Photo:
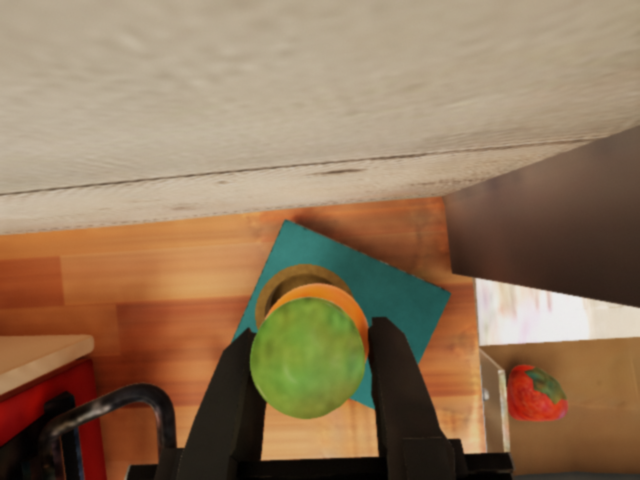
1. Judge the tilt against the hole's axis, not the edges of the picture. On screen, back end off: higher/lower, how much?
Higher, 6°
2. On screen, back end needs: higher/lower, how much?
Lower, 6°
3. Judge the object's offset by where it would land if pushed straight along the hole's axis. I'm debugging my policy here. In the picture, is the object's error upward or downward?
Upward
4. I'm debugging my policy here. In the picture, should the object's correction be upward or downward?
Downward
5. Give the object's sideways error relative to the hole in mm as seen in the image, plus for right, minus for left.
+9.4 mm
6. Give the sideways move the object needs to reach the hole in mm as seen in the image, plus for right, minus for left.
-9.4 mm
